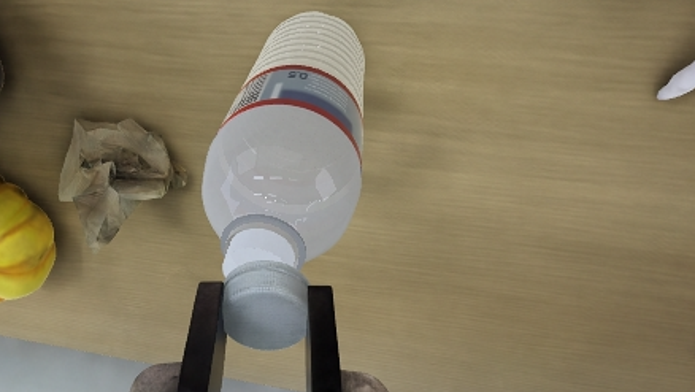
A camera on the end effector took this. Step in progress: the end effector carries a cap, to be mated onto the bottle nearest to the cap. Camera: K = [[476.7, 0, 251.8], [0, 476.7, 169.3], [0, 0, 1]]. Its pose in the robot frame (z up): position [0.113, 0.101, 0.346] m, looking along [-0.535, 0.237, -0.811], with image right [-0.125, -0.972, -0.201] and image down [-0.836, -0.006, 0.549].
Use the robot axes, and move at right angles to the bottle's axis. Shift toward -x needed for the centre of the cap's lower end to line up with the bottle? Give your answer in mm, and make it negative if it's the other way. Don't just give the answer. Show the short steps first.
Move to the right ≈ -4.7 mm, along [-0.28, -0.96, 0.00]
Move away from the viewer ≈ -1.9 mm, along [-0.96, 0.28, 0.00]
x: -4.7 × -0.28 + -1.9 × -0.96 = 3.1 mm
So: -3.1
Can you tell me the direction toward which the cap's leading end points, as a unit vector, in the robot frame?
[0.00, 0.13, -0.99]
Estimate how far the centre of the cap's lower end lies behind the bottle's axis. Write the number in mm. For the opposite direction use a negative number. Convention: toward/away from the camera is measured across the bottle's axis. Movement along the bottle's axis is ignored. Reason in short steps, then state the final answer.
Leading end at x=266, y=293, bottle at x=256, y=273
Gap along the axis ≈ 4.8 mm
Pushed straight on, it lands at x=269, y=281
Its miss has a component of 4.0 px away from the viewer
Scale that way ≈ 2.17 px/mm
Offset = 4.0 / 2.17 = 1.8 mm
So: 1.8
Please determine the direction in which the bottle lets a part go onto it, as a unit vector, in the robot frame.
[0.00, 0.00, -1.00]
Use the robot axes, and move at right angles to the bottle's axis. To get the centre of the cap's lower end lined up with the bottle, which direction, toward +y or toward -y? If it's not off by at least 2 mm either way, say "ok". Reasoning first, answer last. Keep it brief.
Move to the right ≈ -4.7 mm, along [-0.28, -0.96, 0.00]
Move away from the viewer ≈ -1.9 mm, along [-0.96, 0.28, 0.00]
y: -4.7 × -0.96 + -1.9 × 0.28 = 4.0 mm
So: +y
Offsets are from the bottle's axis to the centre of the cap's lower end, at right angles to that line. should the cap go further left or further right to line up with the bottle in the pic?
further left
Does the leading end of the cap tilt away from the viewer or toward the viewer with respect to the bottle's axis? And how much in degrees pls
2 degrees away
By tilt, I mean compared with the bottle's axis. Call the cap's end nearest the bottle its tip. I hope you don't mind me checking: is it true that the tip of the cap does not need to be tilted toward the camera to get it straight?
No
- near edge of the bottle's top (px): x=261, y=249
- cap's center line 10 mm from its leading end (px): x=265, y=319
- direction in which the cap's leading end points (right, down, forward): [0.07, -0.54, 0.84]
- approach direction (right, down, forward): [0.20, -0.55, 0.81]
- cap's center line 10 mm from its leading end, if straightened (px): x=260, y=319
